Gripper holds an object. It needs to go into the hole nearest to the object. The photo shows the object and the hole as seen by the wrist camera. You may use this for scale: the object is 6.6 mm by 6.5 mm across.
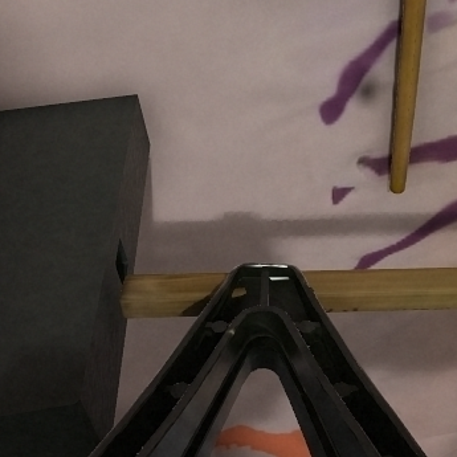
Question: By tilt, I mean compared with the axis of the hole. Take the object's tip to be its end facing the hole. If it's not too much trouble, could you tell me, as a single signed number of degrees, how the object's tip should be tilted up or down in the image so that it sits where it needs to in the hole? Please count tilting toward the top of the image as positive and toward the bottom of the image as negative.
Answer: -7°

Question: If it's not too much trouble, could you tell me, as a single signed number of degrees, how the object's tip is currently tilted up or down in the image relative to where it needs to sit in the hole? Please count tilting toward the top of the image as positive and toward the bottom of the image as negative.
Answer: +7°
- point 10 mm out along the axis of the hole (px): (167, 257)
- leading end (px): (123, 296)
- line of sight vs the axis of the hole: 76°
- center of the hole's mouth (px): (122, 263)
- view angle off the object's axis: 77°

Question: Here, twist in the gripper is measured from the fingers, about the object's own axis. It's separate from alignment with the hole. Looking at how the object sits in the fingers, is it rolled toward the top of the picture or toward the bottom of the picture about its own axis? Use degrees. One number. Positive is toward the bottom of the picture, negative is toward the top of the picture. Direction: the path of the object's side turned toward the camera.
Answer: +1
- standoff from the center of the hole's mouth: 2.2 mm
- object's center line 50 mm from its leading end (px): (366, 290)

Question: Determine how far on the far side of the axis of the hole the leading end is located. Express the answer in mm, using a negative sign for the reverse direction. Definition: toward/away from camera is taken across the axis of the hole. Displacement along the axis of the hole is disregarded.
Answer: -9.8

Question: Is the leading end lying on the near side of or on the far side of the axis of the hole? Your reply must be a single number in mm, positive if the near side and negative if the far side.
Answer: +9.8

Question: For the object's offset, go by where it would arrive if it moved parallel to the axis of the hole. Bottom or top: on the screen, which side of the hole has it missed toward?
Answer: bottom
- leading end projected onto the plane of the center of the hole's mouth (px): (112, 298)
